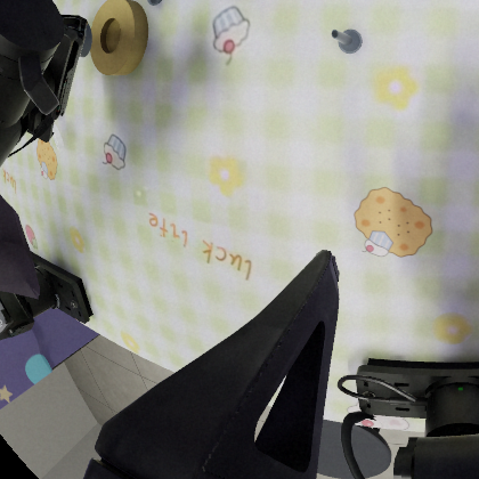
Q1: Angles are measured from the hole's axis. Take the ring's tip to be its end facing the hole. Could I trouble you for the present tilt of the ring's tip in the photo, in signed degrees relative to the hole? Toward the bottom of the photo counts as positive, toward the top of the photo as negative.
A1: -7°
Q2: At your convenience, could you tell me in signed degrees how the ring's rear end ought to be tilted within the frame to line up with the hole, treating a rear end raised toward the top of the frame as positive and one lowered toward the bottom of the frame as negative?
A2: +7°
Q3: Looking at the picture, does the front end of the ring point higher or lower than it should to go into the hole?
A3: higher
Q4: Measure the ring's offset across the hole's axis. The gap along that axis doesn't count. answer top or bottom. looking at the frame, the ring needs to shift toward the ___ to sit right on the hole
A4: top
